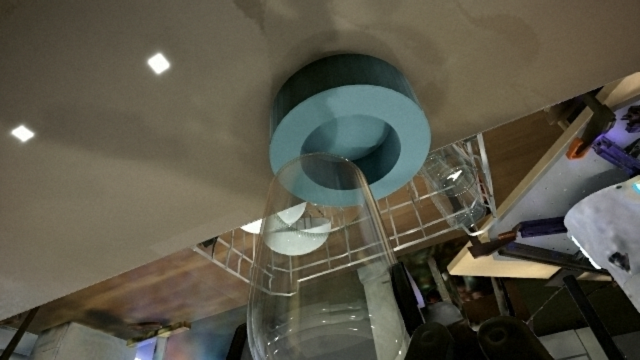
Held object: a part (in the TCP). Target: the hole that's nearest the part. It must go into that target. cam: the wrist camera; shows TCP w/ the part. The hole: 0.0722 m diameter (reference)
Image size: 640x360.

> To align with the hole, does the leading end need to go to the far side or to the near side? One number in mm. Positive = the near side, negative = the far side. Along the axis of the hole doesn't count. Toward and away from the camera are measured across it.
1.3
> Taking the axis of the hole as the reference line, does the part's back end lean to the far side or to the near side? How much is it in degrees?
Near side, 15°
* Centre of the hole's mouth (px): (350, 156)
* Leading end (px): (319, 196)
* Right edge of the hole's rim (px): (401, 147)
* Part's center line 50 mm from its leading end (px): (323, 248)
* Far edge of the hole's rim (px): (354, 189)
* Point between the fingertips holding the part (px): (329, 299)
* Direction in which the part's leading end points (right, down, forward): [-0.05, -0.53, 0.85]
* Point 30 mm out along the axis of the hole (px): (356, 187)
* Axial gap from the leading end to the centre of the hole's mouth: 31.6 mm
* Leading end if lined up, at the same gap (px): (357, 188)
